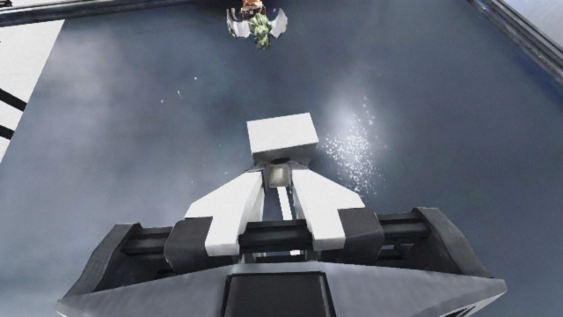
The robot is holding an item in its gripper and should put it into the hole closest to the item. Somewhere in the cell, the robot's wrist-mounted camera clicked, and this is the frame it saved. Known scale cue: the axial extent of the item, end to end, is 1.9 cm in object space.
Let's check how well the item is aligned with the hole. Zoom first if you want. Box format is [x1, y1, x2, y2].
[230, 110, 330, 210]
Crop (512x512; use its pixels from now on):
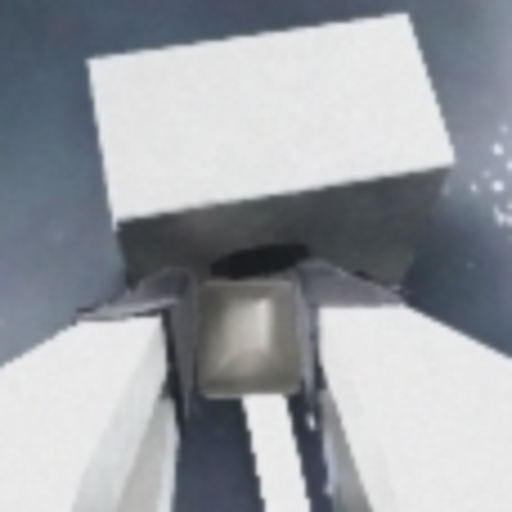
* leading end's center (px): (245, 285)
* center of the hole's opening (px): (260, 261)
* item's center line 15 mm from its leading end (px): (249, 369)
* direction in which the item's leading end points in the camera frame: [-0.05, -0.91, 0.40]
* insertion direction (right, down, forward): [-0.20, -0.89, 0.41]
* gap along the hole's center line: 3.9 mm
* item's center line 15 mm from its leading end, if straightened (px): (262, 367)
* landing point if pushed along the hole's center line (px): (241, 265)

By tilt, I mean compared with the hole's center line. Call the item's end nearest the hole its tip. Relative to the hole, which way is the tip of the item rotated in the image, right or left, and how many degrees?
Right, 9 degrees

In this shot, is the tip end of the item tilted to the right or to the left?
It's tilted to the right.
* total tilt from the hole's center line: 9°
